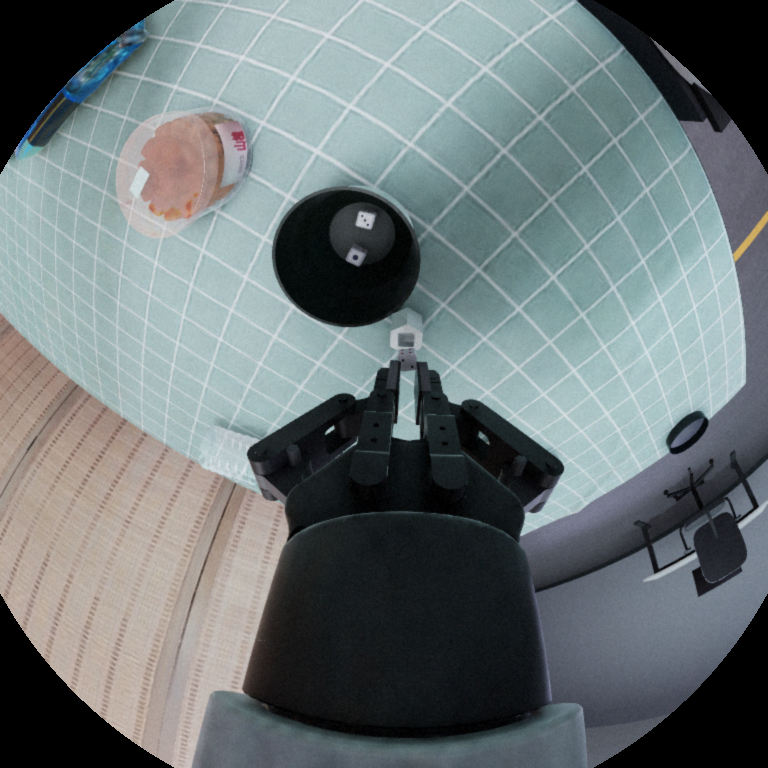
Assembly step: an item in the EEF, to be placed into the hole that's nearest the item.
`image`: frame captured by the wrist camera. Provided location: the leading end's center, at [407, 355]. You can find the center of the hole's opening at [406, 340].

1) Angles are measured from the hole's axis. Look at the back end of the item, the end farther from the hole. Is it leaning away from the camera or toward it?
Toward it
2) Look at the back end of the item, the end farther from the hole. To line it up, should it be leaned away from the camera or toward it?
Away
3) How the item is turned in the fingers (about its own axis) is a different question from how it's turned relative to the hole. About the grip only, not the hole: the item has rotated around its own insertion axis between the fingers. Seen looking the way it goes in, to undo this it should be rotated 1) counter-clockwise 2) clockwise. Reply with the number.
2
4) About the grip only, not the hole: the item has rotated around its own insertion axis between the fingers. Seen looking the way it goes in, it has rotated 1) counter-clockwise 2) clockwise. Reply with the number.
1
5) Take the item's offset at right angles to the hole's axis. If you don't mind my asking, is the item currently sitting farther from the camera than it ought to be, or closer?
closer
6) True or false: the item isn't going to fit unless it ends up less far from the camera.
False
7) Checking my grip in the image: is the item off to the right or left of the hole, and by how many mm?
Right, 1.3 mm
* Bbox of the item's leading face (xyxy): [397, 346, 417, 364]
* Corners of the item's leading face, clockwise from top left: [397, 348], [415, 346], [417, 362], [400, 364]
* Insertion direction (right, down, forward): [0.08, -0.65, 0.76]
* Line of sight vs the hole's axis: 32°
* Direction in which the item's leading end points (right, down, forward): [0.07, -0.51, 0.86]
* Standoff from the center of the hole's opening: 28.6 mm
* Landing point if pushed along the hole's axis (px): [408, 332]
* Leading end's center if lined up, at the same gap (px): [405, 363]
